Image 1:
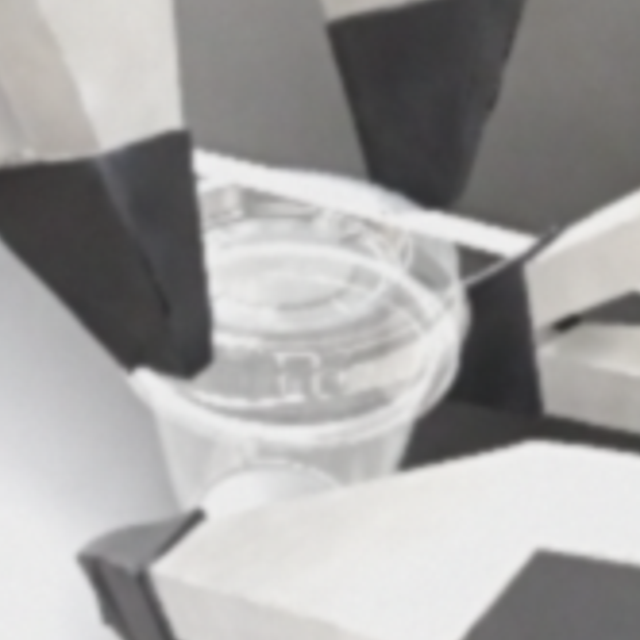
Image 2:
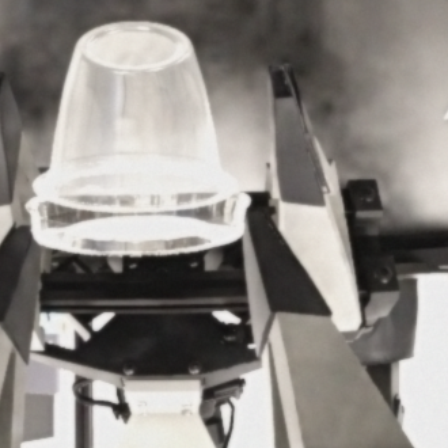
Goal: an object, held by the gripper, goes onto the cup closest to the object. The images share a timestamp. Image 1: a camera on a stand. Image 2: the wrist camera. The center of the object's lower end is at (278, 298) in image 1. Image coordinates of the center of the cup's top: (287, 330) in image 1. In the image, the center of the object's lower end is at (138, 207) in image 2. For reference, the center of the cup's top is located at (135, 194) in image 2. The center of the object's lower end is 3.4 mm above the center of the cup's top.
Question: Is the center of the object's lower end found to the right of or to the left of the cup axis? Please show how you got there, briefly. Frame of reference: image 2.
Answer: Leading end at (138, 207), cup at (135, 194)
Gap along the axis ≈ 3.4 mm
Pushed straight on, it lands at (138, 192)
Its miss has a component of 3.0 px to the right
Scale that way ≈ 4.64 px/mm
Offset = 3.0 / 4.64 = 0.6 mm
So: Right
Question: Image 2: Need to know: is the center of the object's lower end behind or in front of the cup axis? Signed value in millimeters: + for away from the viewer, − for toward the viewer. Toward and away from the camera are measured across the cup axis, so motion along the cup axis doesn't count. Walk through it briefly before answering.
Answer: Image 2: leading end at (138, 207), cup at (135, 194)
Image 1: leading end at (278, 298), cup at (287, 330)
Let g be the gap along the axis, d the offset away from image 2's camera, and s the offset to the right in image 2
s ≈ 0.6 mm
In image 2 it looks 2.8 mm out along the axis: 0.98 g + 0.21 d = 2.8
In image 1 it looks -1.3 mm across the axis (right is positive): 0.76 d + 0.65 s = -1.3
Solving: g = 3.3 mm, d = -2.2 mm
So: -2.2
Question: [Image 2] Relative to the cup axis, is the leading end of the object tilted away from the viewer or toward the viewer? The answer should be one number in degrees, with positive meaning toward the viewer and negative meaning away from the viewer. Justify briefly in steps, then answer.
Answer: If it were straight, the object would be seen about 79° from end-on
It's seen about 79° from end-on
Its back end leans 79 - 79 = 0°
So: 0
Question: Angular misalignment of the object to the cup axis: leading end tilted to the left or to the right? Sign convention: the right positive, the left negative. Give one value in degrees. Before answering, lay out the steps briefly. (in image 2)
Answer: Leading end at (138, 207)
10 mm back along its center line: (139, 254)
If it were straight, that would be at (138, 254)
The difference has a component of 1.0 px to the right
At about 4.77 px/mm, that's 1.0 / 4.77 = 0.2 mm
Its back end leans asin(0.2 / 10) = 1° that way, so its leading end points to the left
So: -1
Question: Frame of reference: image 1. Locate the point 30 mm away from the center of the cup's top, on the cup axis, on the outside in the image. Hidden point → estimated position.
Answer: (300, 100)
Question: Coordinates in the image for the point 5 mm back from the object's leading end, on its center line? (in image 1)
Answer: (280, 264)
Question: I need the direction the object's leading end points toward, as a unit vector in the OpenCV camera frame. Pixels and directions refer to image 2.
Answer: [-0.02, -0.97, 0.24]
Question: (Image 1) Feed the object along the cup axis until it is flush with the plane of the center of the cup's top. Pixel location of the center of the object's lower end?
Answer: (277, 320)
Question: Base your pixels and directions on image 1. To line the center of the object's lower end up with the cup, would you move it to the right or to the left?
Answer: Right
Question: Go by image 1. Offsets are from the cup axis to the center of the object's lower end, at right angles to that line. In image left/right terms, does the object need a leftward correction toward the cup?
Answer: No
